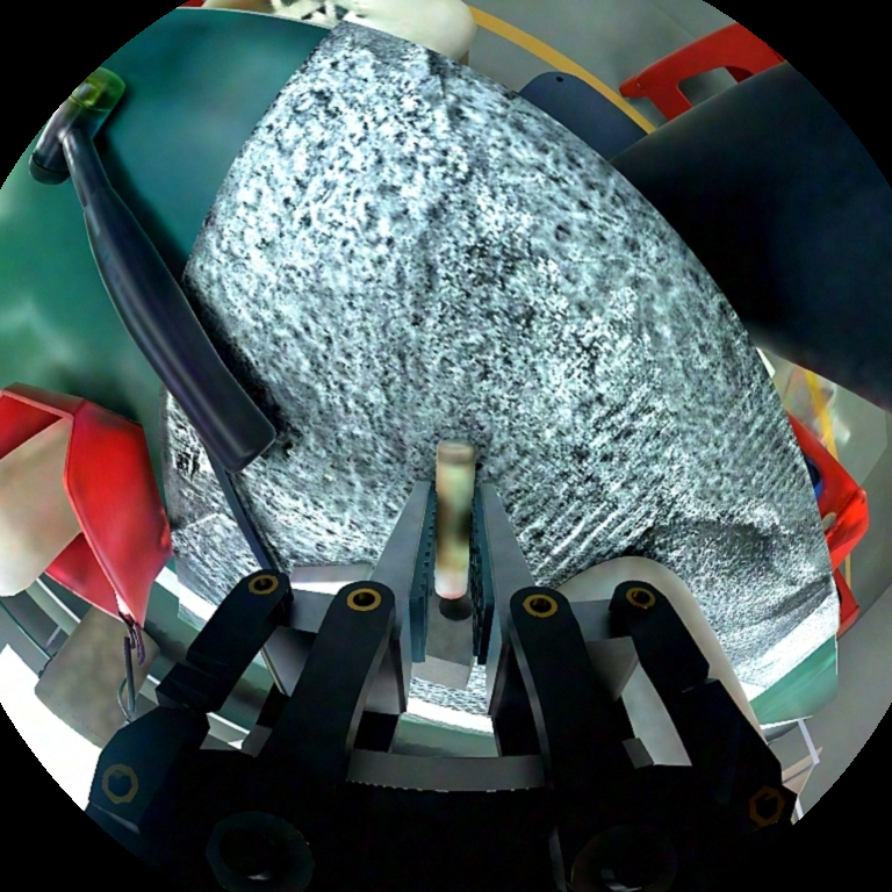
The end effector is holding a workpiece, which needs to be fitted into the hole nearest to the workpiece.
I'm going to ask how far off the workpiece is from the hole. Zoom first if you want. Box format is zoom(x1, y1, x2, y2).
zoom(350, 480, 550, 680)
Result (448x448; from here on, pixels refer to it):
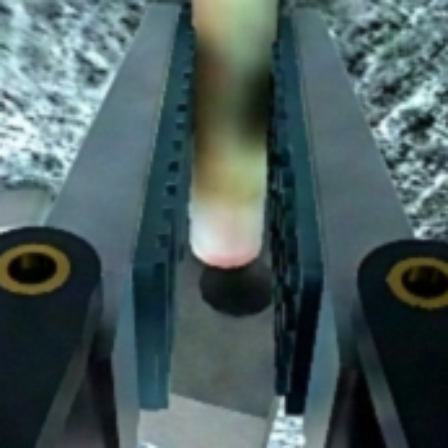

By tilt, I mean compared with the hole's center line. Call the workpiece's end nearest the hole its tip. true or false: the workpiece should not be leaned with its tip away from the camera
false

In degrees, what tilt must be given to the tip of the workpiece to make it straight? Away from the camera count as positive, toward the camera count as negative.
+8°
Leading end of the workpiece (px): [225, 248]

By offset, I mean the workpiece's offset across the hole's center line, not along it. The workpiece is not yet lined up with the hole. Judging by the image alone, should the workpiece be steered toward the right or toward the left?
Toward the right

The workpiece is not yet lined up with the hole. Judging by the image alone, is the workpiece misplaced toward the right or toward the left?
Toward the left
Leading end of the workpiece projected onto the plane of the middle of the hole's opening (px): [225, 255]
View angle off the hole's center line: 37°

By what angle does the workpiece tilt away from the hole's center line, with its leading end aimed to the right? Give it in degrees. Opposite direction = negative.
0
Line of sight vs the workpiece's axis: 48°

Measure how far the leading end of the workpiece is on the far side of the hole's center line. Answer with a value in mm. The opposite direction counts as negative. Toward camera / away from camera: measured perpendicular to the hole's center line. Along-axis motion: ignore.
6.7

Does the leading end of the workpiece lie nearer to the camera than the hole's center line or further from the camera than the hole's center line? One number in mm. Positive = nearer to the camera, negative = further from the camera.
-6.7
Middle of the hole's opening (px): [238, 284]
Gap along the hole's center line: 1.9 mm
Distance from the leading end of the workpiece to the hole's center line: 7.2 mm
